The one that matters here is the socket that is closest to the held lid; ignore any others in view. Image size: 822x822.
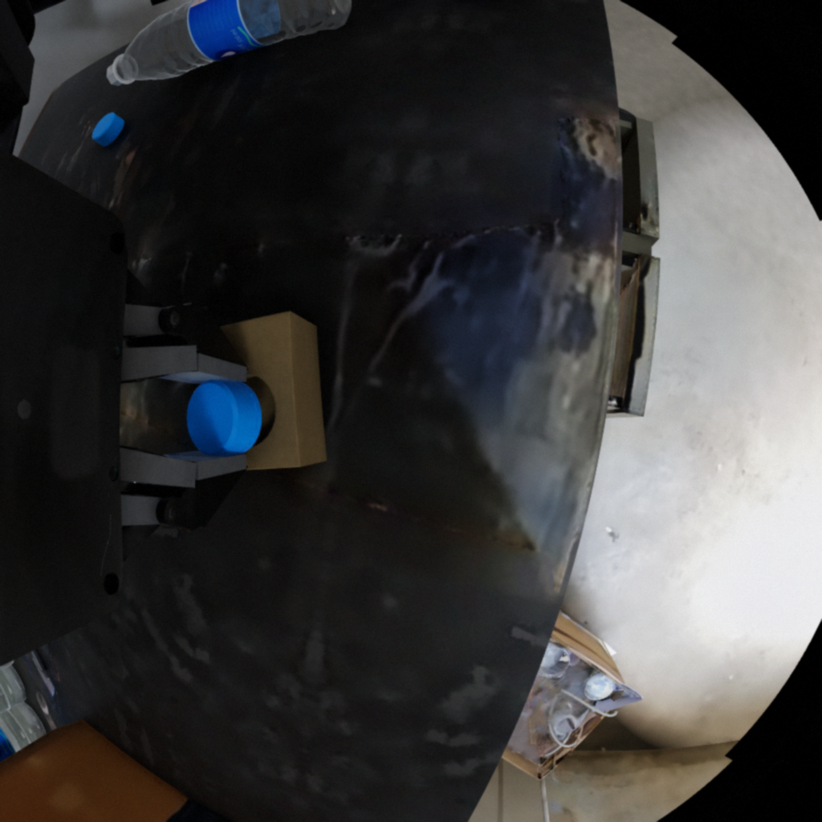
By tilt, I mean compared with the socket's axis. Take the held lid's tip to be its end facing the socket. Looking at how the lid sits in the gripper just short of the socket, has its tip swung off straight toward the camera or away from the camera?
Its tip has swung 8° toward the camera.
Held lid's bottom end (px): (235, 417)
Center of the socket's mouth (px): (244, 410)
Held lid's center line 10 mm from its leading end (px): (218, 417)
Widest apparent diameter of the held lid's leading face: 72 px
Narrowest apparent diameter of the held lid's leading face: 51 px
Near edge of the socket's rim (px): (275, 412)
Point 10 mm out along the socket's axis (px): (231, 410)
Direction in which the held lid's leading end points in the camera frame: [0.31, 0.01, 0.95]
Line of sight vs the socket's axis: 33 degrees
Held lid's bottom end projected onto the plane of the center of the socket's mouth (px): (243, 417)
